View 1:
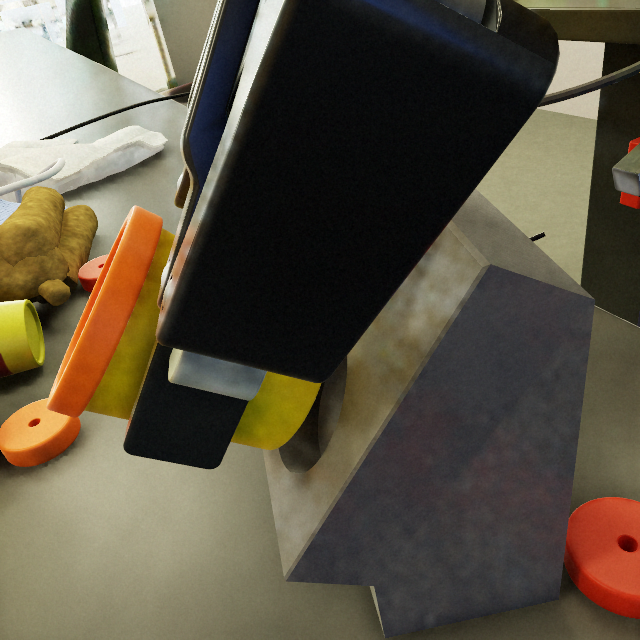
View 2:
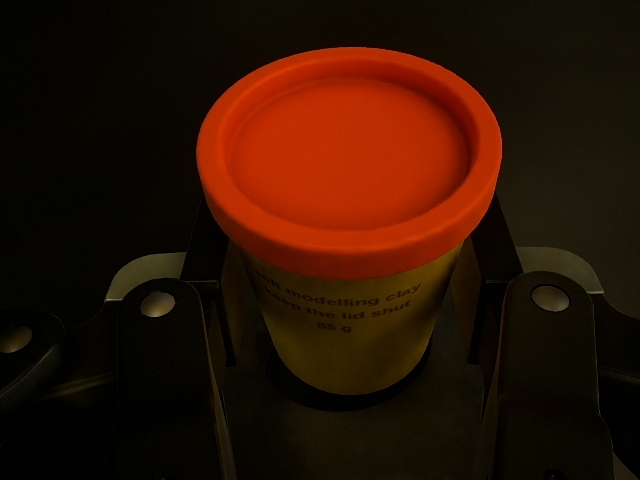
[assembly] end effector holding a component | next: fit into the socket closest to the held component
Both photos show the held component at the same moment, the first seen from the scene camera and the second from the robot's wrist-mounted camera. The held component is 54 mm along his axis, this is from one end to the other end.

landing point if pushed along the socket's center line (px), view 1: [307, 385]
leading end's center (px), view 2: [350, 319]
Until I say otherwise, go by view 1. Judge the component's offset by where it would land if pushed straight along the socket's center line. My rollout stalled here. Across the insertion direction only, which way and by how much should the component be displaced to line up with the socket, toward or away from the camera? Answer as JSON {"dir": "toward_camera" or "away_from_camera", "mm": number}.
{"dir": "toward_camera", "mm": 1}
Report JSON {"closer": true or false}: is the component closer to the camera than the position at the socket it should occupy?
{"closer": false}
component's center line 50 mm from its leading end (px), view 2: [347, 150]
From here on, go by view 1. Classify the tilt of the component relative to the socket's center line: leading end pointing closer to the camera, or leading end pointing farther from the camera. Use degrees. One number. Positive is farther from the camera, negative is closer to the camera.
1
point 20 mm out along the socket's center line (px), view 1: [238, 379]
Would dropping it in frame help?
Yes
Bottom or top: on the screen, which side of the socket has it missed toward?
top
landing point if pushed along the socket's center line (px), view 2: [351, 333]
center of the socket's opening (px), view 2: [342, 331]
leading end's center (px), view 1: [291, 382]
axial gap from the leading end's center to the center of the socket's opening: 5 mm
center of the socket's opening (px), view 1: [308, 393]
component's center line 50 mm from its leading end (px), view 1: [108, 312]
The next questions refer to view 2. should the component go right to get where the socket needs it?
no
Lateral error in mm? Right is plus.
2 mm
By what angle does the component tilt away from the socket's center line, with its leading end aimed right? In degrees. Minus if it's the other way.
-3
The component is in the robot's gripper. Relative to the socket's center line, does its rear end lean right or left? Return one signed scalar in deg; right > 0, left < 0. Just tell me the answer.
3
